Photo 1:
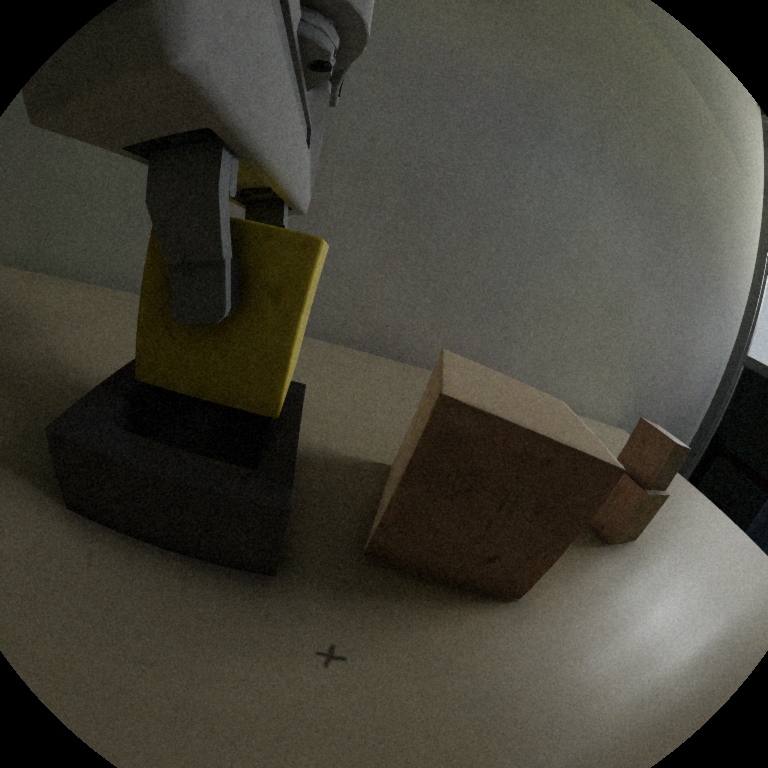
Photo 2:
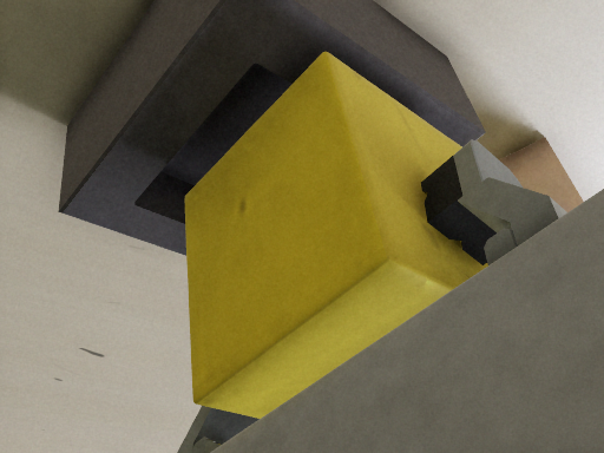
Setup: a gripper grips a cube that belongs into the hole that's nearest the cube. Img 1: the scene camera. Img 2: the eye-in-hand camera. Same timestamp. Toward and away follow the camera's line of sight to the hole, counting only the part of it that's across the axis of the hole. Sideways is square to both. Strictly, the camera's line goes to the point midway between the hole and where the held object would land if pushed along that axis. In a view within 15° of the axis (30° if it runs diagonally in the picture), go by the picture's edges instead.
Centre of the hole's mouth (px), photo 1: (199,404)
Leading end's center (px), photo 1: (225,371)
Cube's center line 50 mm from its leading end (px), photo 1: (247,257)
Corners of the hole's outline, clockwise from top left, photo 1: (98,420), (166,361), (279,392), (256,470)
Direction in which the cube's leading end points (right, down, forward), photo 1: [-0.31, 0.89, 0.33]
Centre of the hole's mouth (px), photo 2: (274,179)
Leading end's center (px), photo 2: (329,174)
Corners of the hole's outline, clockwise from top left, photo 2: (254,61), (414,155), (289,263), (132,204)
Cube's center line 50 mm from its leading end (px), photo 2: (367,322)
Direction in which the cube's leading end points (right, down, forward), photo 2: [-0.15, -0.75, 0.65]
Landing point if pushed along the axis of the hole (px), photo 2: (323,151)
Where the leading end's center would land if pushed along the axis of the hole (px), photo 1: (222,390)
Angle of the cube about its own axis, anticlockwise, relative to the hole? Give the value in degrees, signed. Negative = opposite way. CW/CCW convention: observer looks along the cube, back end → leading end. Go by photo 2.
-1
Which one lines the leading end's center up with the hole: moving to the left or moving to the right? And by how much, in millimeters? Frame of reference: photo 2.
Left, 16.1 mm
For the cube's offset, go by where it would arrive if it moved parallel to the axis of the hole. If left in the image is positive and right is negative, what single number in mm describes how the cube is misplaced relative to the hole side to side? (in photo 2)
-16.1 mm
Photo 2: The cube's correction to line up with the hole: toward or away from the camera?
Away
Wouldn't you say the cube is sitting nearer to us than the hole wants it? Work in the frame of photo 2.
Yes
